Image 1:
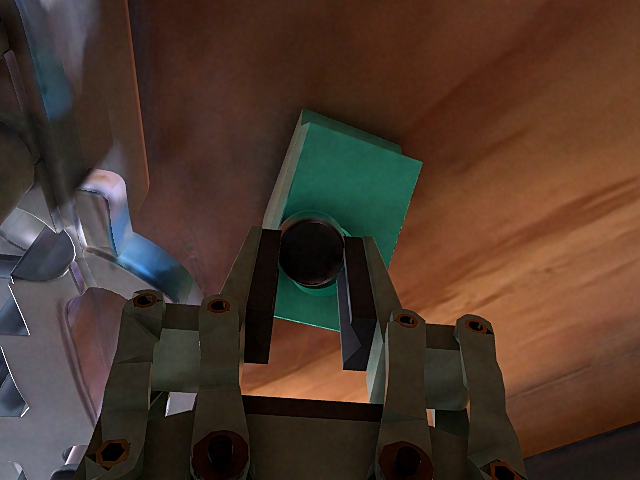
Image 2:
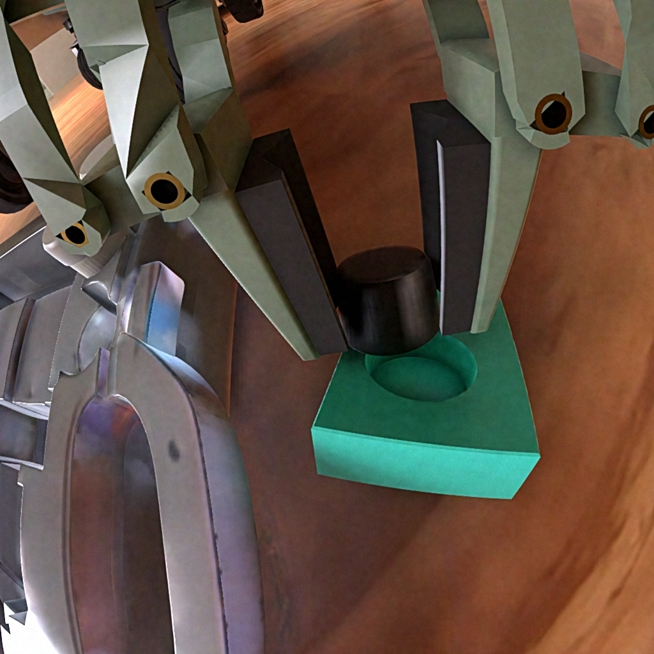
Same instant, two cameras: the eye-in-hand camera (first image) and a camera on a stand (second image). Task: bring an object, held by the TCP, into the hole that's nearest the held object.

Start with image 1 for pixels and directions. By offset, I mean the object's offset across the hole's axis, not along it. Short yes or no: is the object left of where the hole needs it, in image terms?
Yes

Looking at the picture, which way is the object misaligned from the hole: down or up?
Up

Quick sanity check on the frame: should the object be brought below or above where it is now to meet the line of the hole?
Below

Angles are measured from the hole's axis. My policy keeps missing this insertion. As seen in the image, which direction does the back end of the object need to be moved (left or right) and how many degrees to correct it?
Right, 11 degrees

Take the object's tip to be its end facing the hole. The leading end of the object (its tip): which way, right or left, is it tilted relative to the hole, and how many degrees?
Right, 11°

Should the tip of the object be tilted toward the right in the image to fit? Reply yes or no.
no
